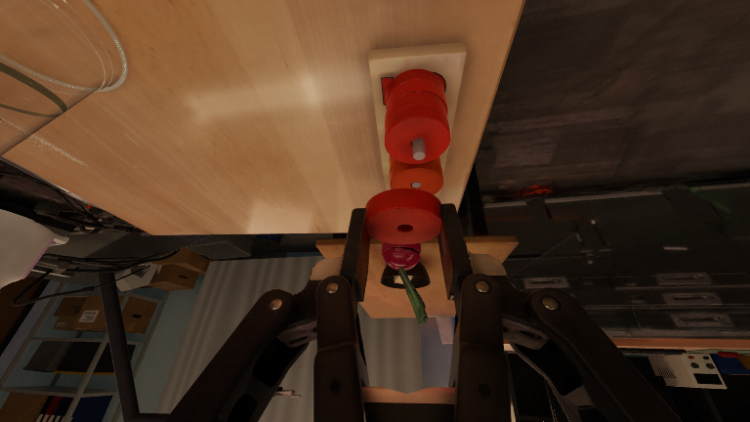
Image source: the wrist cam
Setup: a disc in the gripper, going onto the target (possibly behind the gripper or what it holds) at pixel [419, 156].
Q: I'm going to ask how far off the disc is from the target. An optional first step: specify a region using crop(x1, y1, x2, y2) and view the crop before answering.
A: crop(350, 110, 470, 230)
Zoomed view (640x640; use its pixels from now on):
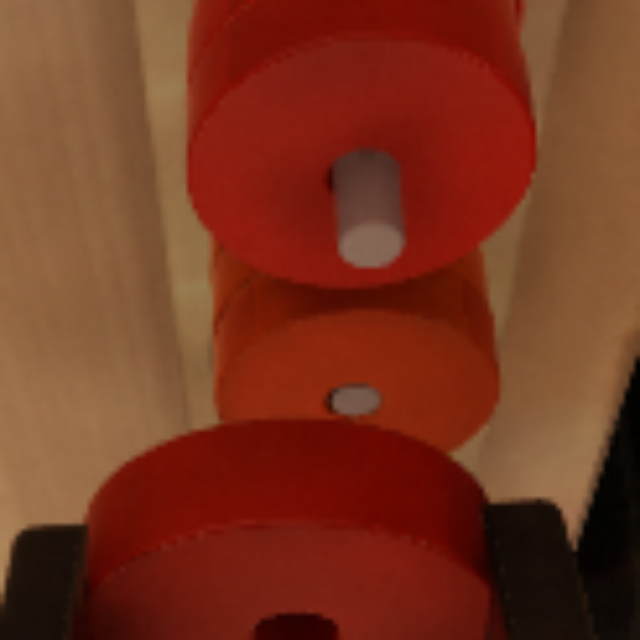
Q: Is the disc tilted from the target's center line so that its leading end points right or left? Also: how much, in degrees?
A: 0 degrees
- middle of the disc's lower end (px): [285, 534]
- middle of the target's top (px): [371, 248]
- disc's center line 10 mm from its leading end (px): [287, 632]
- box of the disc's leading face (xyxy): [82, 413, 493, 628]
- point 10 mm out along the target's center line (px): [376, 326]
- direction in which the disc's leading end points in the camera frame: [0.03, -0.86, 0.51]
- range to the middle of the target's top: 15.2 cm
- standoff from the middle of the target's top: 3.38 cm
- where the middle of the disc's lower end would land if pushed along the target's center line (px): [279, 249]
